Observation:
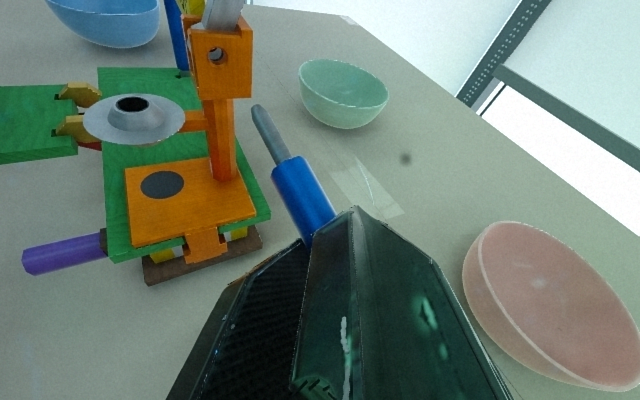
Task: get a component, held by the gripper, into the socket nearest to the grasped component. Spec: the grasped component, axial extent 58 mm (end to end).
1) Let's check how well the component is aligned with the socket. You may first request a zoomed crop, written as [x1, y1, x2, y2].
[180, 20, 390, 230]
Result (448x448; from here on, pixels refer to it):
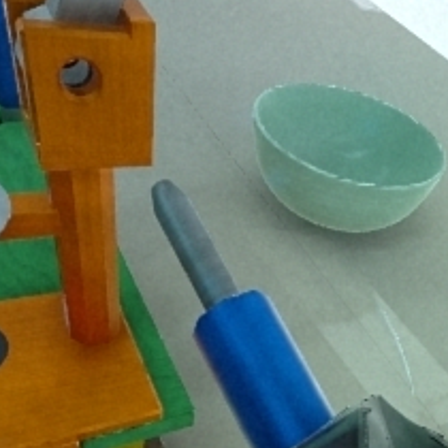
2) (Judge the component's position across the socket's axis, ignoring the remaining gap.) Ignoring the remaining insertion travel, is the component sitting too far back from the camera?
Yes.
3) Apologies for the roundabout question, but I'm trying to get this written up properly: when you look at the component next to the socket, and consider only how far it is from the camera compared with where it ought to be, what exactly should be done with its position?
Move it closer to the camera
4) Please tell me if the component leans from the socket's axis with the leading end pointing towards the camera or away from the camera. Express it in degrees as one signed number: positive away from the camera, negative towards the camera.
-16
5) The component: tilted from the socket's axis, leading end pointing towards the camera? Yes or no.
Yes
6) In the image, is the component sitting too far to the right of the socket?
Yes
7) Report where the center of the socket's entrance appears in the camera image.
(79, 79)
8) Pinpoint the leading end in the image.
(161, 186)
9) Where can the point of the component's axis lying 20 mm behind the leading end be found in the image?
(217, 290)
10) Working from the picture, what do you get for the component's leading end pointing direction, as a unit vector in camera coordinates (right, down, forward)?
[-0.47, -0.86, 0.20]
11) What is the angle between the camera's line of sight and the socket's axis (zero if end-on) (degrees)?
27
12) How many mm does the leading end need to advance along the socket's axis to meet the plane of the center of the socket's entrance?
33.7 mm
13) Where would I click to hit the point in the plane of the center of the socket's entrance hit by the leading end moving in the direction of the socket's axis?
(102, 81)
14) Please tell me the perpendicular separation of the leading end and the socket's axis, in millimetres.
4.0
